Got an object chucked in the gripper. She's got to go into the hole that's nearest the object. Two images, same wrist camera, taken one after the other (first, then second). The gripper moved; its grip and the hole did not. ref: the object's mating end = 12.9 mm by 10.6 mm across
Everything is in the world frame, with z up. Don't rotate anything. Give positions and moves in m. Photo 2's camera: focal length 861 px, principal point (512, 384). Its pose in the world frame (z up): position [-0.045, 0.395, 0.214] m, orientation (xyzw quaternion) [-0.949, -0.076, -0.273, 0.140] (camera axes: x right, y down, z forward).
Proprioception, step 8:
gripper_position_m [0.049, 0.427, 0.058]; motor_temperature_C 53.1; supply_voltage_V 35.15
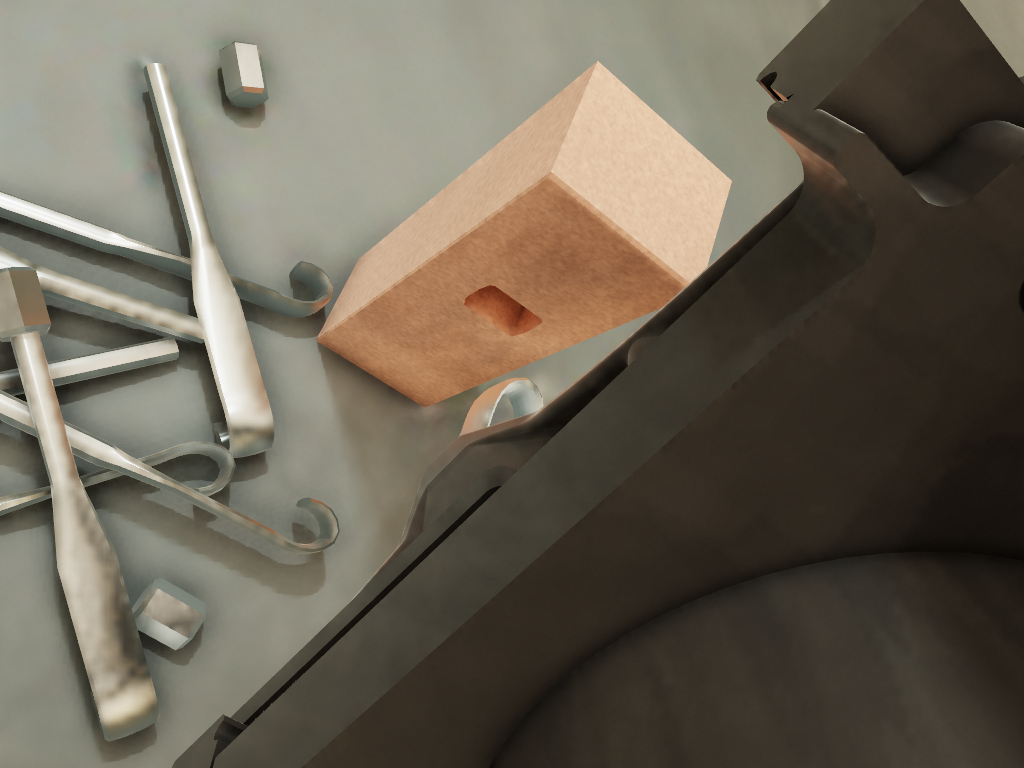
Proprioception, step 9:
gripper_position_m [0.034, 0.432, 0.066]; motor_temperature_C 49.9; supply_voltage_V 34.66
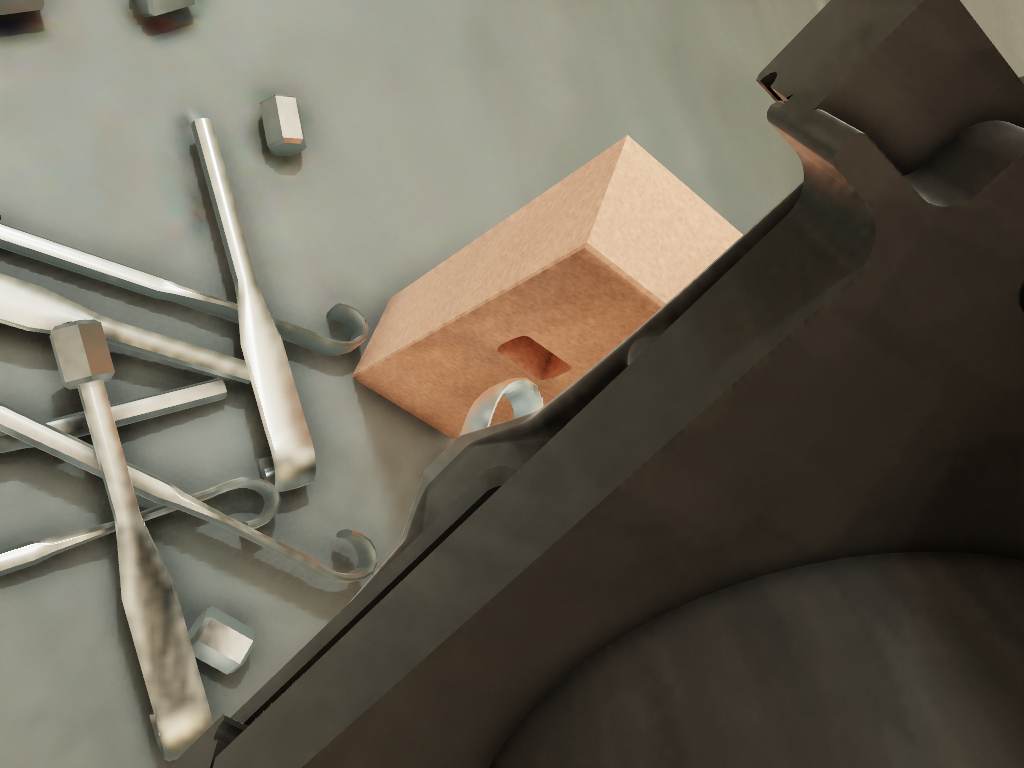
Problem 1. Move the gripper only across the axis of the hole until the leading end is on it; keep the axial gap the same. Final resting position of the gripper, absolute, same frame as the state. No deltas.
[0.036, 0.431, 0.063]
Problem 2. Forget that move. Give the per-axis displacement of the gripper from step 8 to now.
[-0.015, 0.005, 0.008]
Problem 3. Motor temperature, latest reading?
49.9 C
